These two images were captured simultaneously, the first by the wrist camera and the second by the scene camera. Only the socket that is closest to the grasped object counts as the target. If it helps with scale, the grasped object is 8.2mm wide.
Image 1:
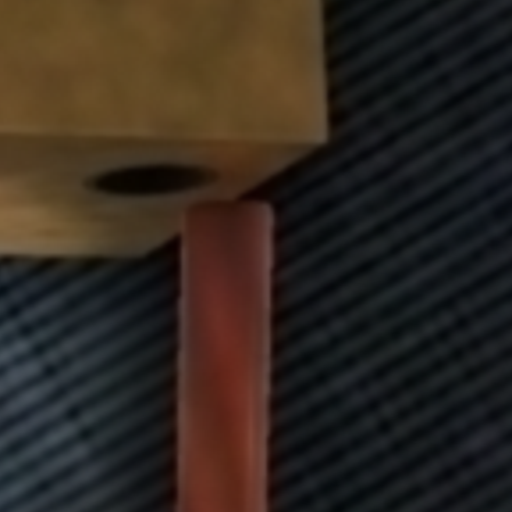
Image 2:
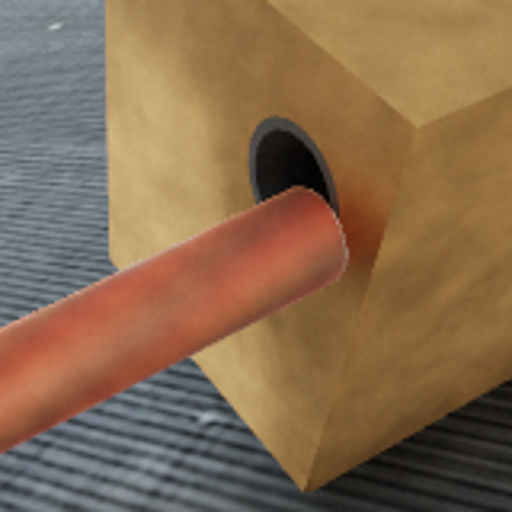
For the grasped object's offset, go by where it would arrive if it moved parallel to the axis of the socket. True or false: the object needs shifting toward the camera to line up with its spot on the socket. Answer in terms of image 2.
False

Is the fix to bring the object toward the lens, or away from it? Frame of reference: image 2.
Away from the lens, 6 mm.

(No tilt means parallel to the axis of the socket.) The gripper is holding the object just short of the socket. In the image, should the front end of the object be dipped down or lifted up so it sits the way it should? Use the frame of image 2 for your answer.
down

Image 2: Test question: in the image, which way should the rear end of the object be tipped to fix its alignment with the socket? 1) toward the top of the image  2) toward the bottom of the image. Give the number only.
1

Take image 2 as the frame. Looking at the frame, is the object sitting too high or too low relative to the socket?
Too low

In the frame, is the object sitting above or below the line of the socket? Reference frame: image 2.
Below

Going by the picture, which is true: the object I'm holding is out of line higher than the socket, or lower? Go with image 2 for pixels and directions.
lower

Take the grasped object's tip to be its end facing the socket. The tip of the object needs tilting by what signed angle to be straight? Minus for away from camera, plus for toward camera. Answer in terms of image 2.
-6°

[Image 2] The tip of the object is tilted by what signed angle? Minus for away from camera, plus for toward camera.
+6°

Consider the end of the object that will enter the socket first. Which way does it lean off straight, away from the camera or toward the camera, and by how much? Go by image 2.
Toward the camera, 6°
